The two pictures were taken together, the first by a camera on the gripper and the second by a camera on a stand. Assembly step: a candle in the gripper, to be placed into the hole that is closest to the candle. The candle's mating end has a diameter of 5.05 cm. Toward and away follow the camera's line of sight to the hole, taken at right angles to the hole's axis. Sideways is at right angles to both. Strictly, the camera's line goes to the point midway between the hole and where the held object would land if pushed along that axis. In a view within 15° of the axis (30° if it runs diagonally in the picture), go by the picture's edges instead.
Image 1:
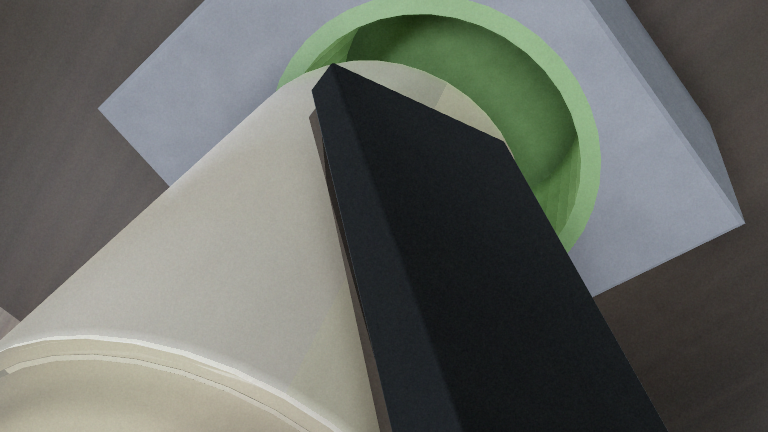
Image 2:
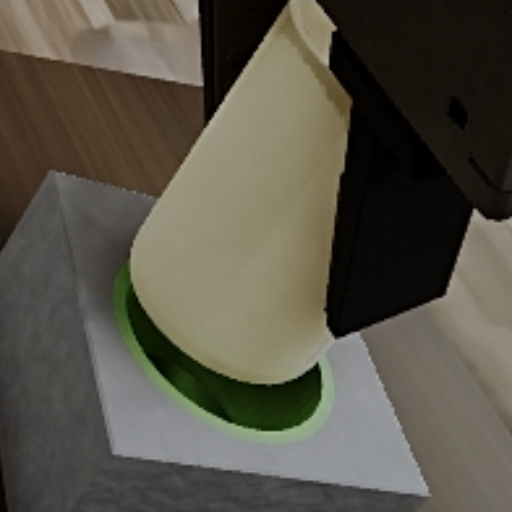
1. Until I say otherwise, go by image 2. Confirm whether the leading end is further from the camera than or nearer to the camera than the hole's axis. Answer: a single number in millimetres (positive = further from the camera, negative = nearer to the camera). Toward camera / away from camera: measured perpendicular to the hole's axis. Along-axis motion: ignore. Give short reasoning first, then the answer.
Image 2: leading end at [222, 302], hole at [226, 337]
Image 1: leading end at [381, 195], hole at [425, 166]
Let g be the gap along the axis, d the offset away from image 2's camera, and s the offset to the right in image 2
s ≈ -5.7 mm
In image 2 it looks 5.7 mm out along the axis: 0.81 g + 0.58 d + 0.01 s = 5.7
In image 1 it looks -4.6 mm across the axis (right is positive): -0.93 d - 0.38 s = -4.6
Solving: g = 1.9 mm, d = 7.3 mm
Answer: 7.3

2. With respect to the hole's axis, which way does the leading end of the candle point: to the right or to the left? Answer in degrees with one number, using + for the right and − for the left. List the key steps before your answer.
Leading end at [222, 302]
50 mm back along its center line: [338, 145]
If it were straight, that would be at [341, 146]
The difference has a component of 3.0 px to the left
At about 4.77 px/mm, that's 3.0 / 4.77 = 0.6 mm
Its tail end leans asin(0.6 / 50) = 1° that way, so its leading end points to the right
Answer: 1

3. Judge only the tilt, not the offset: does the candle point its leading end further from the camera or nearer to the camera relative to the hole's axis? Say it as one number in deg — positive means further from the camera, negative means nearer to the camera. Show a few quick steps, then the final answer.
Leading end at [222, 302]
50 mm back along its center line: [338, 145]
If it were straight, that would be at [341, 146]
The difference has a component of 0.9 px nearer to the camera
At about 2.02 px/mm, that's 0.9 / 2.02 = 0.4 mm
Its tail end leans asin(0.4 / 50) = 0° that way
Answer: 0

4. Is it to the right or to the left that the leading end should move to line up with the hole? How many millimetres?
right, 5.7 mm
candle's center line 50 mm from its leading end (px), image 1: [275, 390]
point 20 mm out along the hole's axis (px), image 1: [397, 221]
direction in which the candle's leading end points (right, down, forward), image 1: [0.24, -0.48, 0.84]
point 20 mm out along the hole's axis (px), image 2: [272, 279]
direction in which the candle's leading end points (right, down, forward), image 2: [-0.48, 0.71, 0.52]
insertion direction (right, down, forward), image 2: [-0.49, 0.70, 0.51]
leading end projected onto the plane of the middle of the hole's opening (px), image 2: [218, 307]
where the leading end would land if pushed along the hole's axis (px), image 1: [383, 190]

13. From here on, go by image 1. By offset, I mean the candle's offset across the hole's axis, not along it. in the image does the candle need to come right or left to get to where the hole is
right

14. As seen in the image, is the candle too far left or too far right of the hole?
Too far left
